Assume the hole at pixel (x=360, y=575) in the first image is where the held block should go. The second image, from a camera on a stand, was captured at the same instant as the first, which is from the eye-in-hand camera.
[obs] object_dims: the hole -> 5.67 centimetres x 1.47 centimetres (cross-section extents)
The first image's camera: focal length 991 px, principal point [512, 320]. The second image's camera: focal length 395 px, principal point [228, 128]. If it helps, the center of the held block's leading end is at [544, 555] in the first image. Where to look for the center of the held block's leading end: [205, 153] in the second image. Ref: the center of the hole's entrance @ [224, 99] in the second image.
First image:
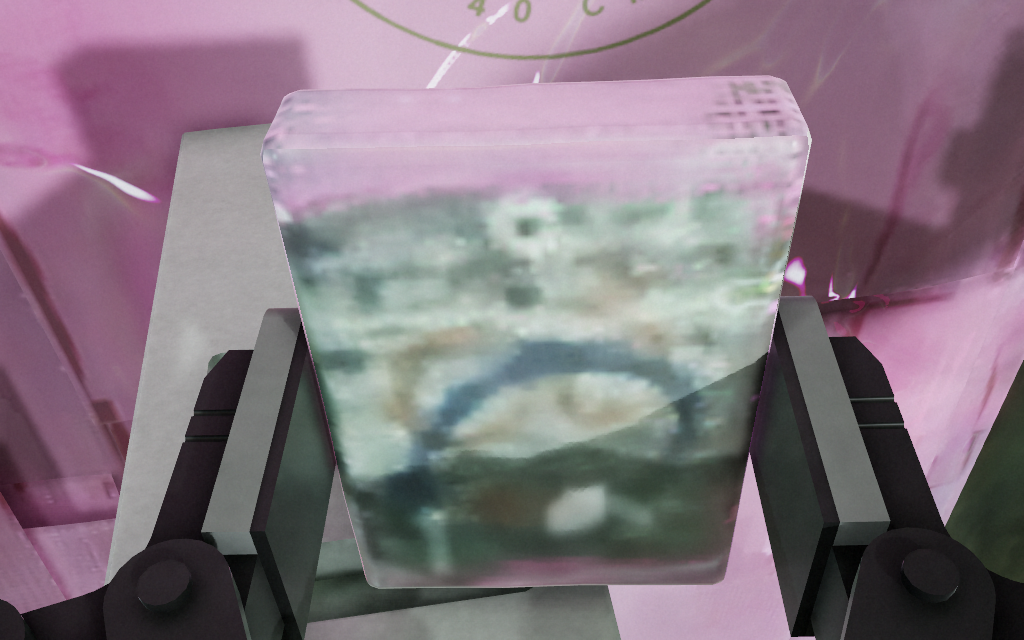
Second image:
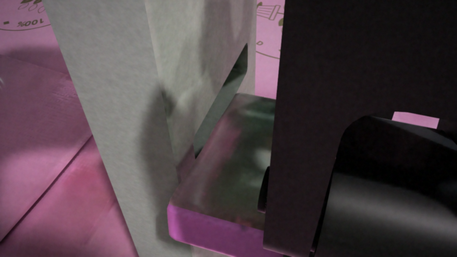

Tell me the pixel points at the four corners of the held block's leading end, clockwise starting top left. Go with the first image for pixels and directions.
[377, 523], [712, 517], [725, 589], [367, 594]
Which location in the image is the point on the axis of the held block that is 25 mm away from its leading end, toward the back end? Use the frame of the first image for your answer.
[542, 453]
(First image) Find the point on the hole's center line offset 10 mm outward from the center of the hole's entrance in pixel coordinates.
[352, 539]
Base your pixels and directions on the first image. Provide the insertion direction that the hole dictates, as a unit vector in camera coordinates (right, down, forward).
[0.02, 0.73, 0.69]
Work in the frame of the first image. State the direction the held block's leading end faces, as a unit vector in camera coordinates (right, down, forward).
[0.04, 0.74, 0.67]
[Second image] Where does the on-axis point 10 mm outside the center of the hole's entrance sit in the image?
[251, 104]
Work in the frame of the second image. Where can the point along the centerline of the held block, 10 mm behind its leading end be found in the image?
[237, 161]
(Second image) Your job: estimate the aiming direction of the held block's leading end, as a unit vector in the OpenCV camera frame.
[-0.95, -0.21, 0.23]
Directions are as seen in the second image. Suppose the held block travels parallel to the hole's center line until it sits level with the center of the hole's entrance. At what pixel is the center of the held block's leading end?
[191, 150]
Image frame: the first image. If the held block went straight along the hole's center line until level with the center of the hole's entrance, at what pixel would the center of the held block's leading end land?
[544, 570]
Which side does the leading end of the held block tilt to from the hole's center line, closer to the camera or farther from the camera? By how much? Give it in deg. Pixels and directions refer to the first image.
1.1° closer
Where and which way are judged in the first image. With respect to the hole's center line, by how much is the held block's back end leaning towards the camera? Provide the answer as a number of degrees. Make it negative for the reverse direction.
-1.1
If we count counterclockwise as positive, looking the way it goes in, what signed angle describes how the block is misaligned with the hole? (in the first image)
-8.8°
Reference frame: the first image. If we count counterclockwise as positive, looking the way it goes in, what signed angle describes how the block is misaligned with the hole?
-8.8°
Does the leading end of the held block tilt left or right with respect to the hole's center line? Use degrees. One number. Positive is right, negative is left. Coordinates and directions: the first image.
0.6
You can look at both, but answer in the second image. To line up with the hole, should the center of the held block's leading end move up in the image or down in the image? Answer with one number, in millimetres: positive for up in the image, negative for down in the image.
18.6
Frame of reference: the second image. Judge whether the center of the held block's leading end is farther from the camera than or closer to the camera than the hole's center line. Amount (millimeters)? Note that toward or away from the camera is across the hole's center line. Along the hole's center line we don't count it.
23.6 mm closer
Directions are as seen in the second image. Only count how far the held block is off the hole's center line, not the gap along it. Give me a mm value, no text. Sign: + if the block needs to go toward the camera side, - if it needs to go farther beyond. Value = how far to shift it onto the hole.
-23.6
